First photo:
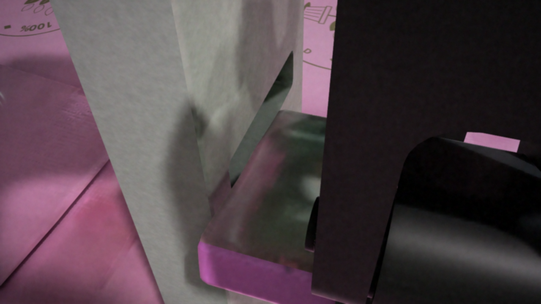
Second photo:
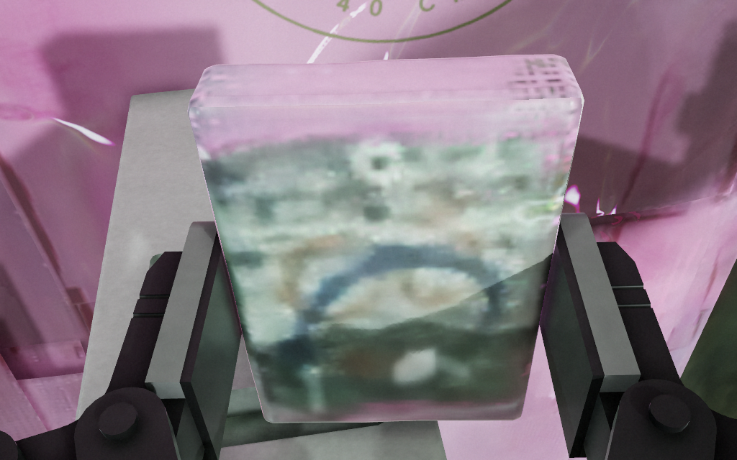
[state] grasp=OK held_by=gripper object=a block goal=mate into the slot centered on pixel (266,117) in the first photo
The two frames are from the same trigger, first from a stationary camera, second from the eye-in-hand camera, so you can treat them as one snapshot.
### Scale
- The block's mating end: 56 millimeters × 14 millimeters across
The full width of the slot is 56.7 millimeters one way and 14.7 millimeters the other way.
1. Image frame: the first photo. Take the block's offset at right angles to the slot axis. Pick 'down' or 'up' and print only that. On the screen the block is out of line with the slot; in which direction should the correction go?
up

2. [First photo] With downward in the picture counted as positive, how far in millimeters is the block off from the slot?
+18.6 mm

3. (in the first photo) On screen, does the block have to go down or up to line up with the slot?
Up

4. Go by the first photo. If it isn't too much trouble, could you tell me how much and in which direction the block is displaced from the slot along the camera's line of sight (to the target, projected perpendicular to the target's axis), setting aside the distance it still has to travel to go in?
23.6 mm toward the camera

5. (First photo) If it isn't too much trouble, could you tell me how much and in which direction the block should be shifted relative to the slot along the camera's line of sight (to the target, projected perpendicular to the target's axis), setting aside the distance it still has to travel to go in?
23.6 mm away from the camera
